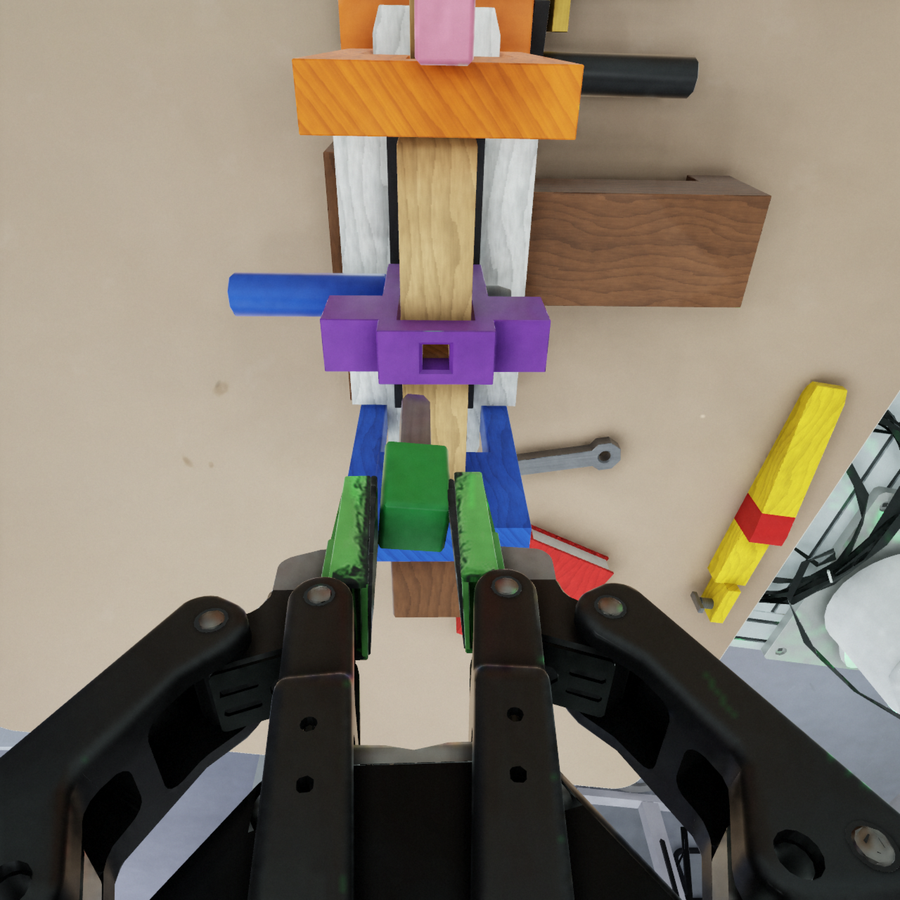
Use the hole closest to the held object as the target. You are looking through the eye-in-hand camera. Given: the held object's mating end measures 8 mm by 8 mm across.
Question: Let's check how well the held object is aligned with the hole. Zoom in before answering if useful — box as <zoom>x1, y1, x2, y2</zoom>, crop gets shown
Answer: <zoom>330, 320, 520, 510</zoom>
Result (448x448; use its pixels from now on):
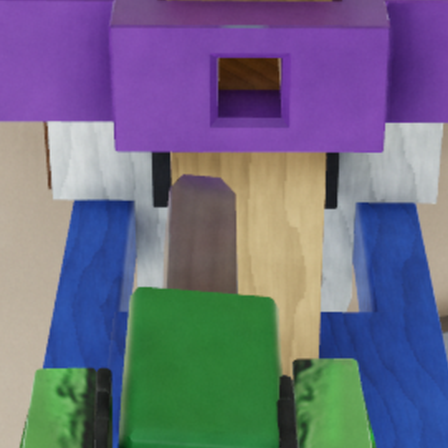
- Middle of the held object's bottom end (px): (200, 191)
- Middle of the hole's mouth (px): (249, 91)
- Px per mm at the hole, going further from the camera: 7.0
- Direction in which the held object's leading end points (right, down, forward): [-0.04, -0.64, 0.77]
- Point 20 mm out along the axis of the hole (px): (251, 162)
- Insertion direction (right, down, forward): [-0.03, -0.55, 0.84]
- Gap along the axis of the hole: 14 mm
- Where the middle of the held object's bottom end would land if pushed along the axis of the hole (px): (202, 139)
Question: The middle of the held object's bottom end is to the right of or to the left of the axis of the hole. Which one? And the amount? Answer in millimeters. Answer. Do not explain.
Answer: Left, 6 mm
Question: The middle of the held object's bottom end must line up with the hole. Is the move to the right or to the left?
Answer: Right
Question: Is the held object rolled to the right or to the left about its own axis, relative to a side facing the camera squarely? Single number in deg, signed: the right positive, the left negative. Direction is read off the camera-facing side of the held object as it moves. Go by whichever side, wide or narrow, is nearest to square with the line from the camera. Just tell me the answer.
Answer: 5
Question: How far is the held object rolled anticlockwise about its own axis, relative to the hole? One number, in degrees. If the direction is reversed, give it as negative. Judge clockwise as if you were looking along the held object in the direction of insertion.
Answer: -7
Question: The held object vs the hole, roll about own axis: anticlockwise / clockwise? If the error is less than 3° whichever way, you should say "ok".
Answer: Clockwise
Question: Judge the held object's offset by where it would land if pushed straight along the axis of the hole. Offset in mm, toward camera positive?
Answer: -7 mm
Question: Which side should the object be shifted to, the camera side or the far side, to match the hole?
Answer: The camera side, 7 mm.
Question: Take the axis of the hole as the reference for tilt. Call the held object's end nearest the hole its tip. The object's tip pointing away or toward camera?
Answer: toward
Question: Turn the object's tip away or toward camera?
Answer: away
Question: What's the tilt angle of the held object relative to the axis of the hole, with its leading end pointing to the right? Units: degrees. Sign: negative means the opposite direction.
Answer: -1
